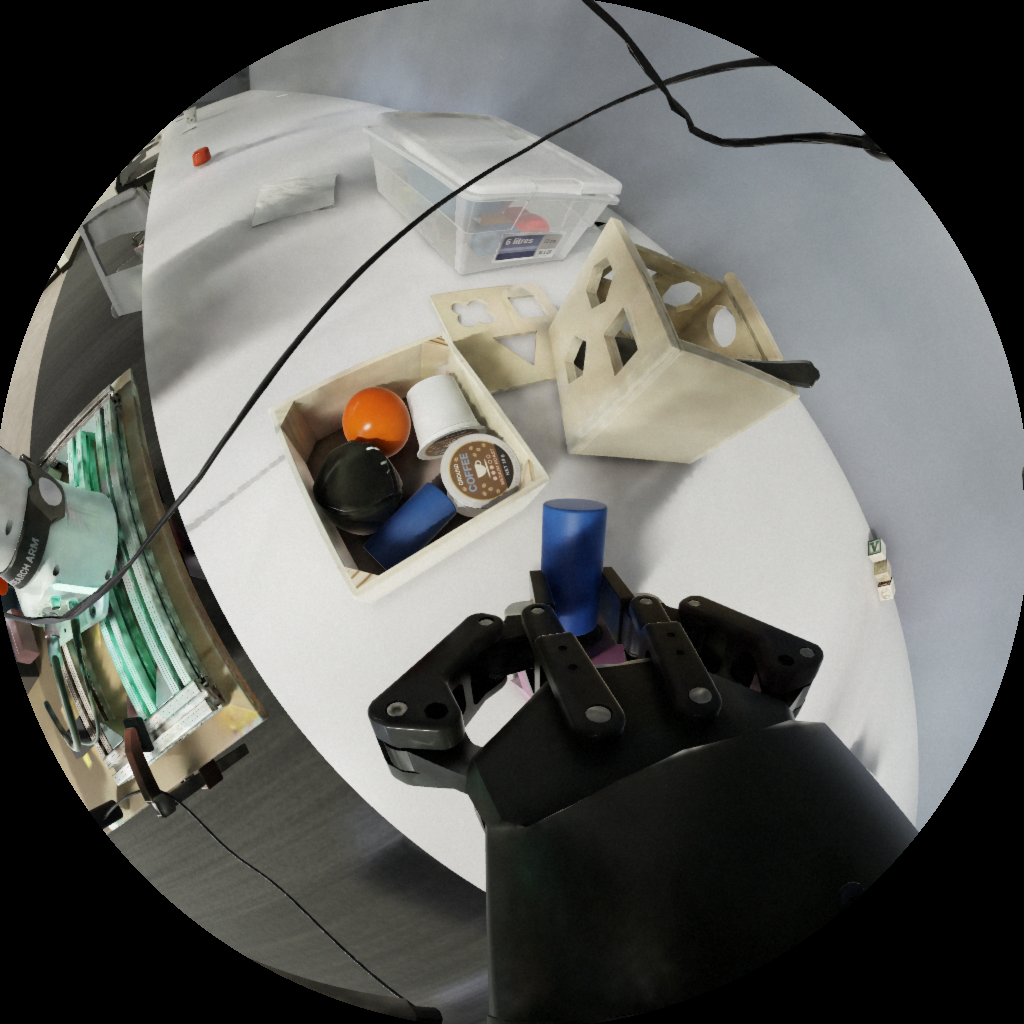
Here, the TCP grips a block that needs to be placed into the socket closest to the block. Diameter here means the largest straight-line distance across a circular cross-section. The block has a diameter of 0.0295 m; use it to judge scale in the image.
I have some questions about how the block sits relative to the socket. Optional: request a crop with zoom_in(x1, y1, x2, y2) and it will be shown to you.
zoom_in(450, 490, 670, 710)
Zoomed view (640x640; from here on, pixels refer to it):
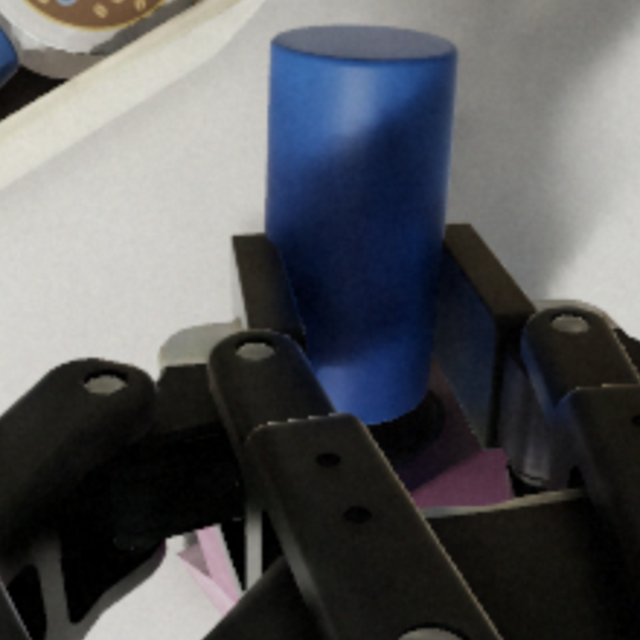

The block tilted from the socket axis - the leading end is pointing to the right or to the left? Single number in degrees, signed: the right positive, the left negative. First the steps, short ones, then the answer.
Leading end at (343, 383)
50 mm back along its center line: (362, 103)
If it were straight, that would be at (278, 111)
The difference has a component of 82.4 px to the right
At about 6.36 px/mm, that's 82.4 / 6.36 = 13.0 mm
Its tail end leans asin(13.0 / 50) = 15° that way, so its leading end points to the left
Final answer: -15

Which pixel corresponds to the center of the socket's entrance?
(351, 428)

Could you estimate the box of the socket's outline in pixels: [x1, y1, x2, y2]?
[266, 382, 437, 479]

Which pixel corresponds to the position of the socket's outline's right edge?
(436, 407)

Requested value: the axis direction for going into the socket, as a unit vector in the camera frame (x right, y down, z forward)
[0.25, 0.95, 0.18]

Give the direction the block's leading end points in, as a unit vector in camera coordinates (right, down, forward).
[-0.01, 0.98, 0.22]

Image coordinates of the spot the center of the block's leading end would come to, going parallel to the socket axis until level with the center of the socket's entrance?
(352, 422)

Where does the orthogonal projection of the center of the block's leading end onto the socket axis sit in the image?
(342, 388)

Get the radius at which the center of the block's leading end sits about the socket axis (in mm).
1.9 mm
